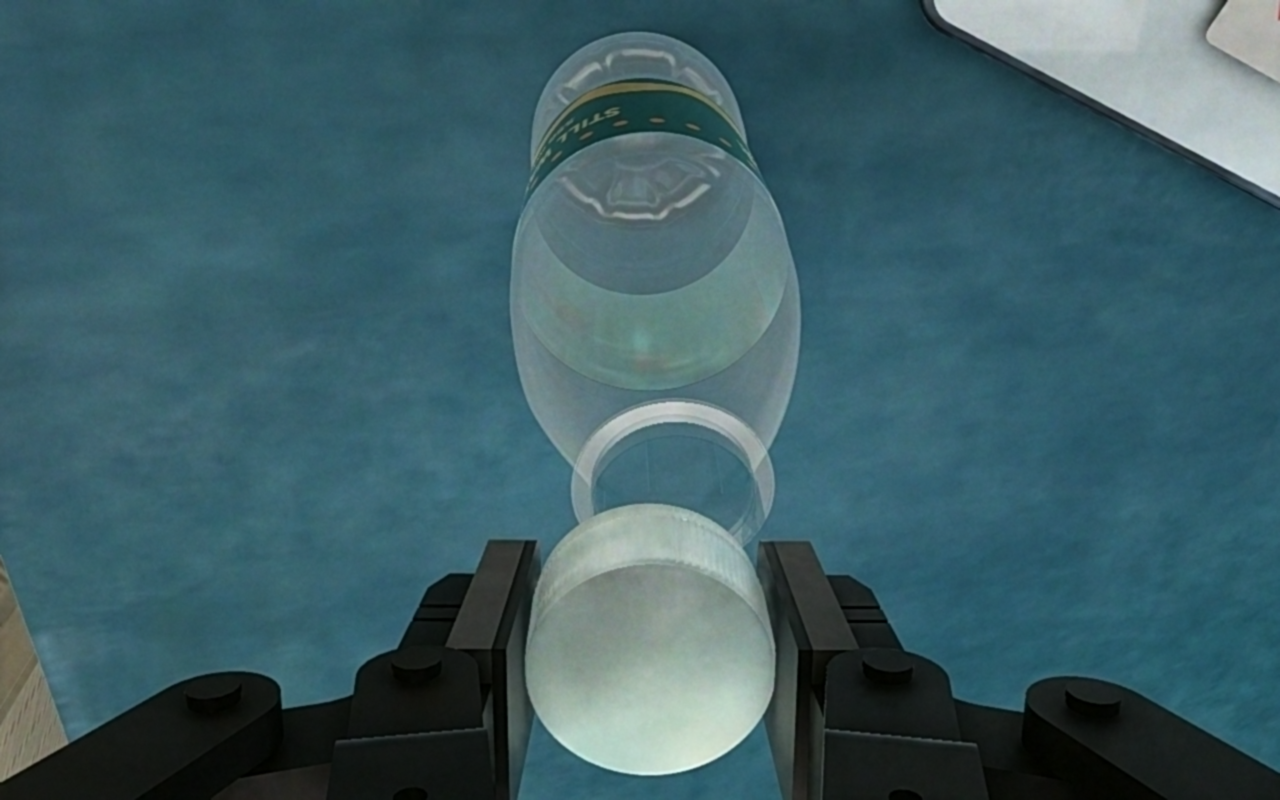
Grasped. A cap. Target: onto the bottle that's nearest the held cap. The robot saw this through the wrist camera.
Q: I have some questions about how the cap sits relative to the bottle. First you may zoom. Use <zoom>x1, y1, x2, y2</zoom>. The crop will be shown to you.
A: <zoom>410, 360, 850, 800</zoom>
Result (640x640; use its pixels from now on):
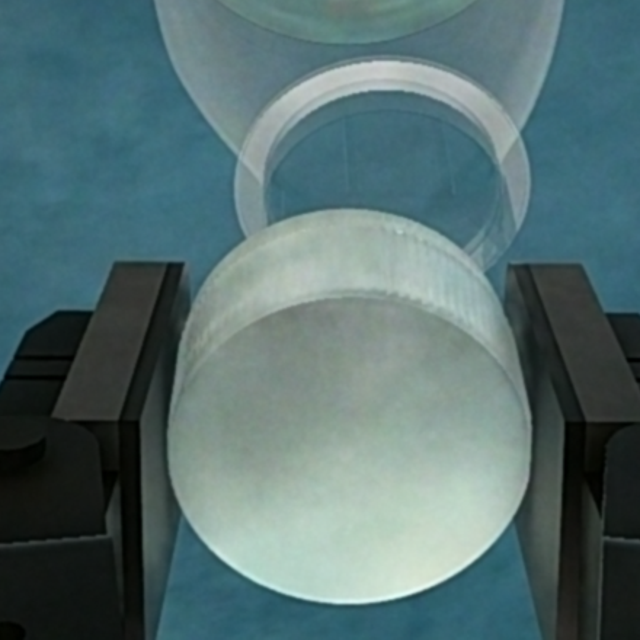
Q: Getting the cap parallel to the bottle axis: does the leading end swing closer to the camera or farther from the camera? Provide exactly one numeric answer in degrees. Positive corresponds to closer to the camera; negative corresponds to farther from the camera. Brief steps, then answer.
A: If it were straight, the cap would be seen about 39° from end-on
It's seen about 31° from end-on
Its tail end leans 39 - 31 = 8° closer to the camera, so its leading end points farther from the camera
=> 8
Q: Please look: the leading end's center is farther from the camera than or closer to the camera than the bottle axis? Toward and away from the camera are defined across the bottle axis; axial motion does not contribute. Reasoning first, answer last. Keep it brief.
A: Leading end at (346, 354), bottle at (391, 289)
Gap along the axis ≈ 6.1 mm
Pushed straight on, it lands at (344, 314)
Its miss has a component of 21.6 px farther from the camera
Scale that way ≈ 8.32 px/mm
Offset = 21.6 / 8.32 = 2.6 mm
=> Farther
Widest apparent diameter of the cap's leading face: 326 px
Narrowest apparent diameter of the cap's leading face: 282 px
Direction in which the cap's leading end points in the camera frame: [-0.01, -0.35, 0.94]
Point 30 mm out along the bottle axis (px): (413, 516)
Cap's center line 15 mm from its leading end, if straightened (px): (352, 467)
